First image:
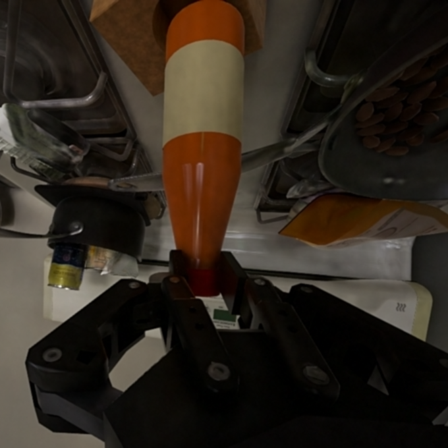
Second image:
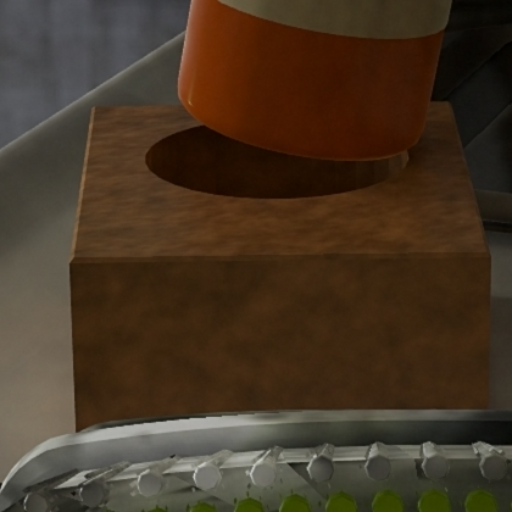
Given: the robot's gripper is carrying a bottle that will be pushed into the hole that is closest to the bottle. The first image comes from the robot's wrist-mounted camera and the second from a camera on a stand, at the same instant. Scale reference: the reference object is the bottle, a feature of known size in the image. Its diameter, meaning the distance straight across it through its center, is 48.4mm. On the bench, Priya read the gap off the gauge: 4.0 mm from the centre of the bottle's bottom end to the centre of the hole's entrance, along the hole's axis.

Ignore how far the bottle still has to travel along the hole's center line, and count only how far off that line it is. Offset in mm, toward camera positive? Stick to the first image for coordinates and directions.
1.1 mm
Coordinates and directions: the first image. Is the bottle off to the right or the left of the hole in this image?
The right
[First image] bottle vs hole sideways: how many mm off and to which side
9.1 mm, right
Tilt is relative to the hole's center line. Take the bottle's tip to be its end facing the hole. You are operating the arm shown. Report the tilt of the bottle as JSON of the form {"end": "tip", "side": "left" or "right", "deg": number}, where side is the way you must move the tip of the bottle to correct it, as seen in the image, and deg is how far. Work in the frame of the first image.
{"end": "tip", "side": "right", "deg": 6}
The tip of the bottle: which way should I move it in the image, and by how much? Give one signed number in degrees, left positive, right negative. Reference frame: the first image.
-6°
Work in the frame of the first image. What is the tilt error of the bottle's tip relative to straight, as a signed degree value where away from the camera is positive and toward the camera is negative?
-9°
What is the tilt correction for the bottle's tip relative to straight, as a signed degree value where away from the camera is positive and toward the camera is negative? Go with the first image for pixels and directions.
+9°
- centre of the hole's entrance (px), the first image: (190,28)
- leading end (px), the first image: (204,32)
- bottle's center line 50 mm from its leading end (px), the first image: (202,111)
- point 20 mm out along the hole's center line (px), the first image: (187,54)
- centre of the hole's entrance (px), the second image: (276,156)
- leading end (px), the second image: (297,123)
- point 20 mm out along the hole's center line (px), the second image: (275,54)
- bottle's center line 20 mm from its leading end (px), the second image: (316,23)
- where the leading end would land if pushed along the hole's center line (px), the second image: (297,143)
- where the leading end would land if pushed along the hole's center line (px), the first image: (205,27)
